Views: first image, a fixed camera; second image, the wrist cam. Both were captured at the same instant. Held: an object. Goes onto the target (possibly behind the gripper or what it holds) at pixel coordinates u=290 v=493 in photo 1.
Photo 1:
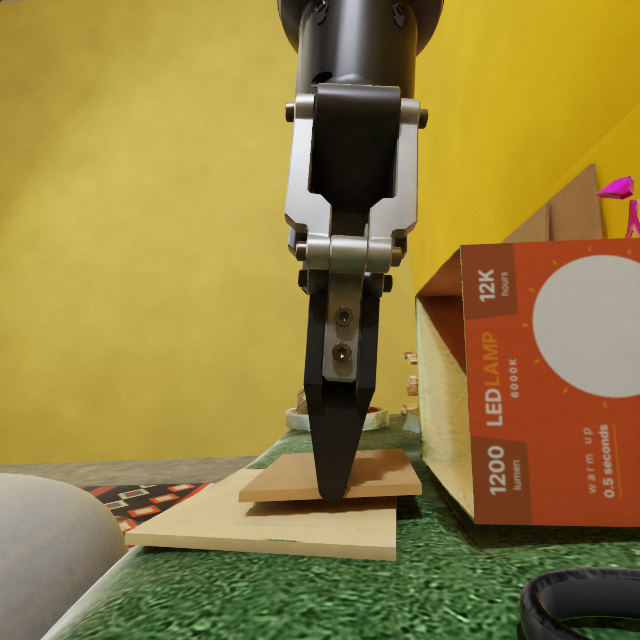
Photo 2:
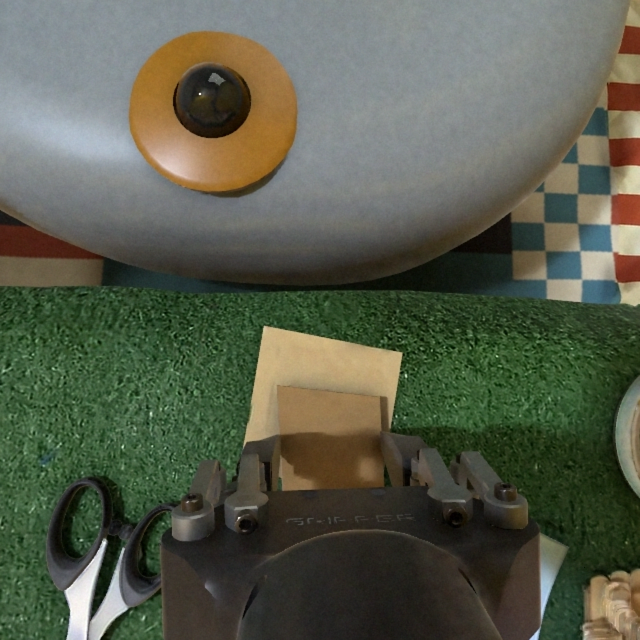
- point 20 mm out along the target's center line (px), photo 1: x=288, y=434
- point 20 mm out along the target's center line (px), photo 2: x=323, y=413

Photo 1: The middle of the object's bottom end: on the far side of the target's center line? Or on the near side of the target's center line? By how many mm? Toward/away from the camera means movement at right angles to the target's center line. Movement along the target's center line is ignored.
2 mm to the far side

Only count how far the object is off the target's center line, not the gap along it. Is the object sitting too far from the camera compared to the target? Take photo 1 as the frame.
Yes
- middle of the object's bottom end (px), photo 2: x=329, y=443
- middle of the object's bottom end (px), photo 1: x=335, y=475
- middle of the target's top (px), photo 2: x=322, y=409
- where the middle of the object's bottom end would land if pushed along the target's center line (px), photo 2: x=329, y=441
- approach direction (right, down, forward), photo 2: [-0.03, 0.09, 1.00]
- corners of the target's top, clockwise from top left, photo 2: x=263, y=325, x=403, y=349, x=382, y=495, x=237, y=471
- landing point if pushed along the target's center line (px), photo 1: x=336, y=488
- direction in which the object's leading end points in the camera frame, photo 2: [-0.02, 0.07, 1.00]
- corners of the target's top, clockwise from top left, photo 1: x=124, y=534, x=237, y=467, x=398, y=466, x=396, y=545

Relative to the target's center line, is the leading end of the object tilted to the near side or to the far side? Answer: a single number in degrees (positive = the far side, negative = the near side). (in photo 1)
0
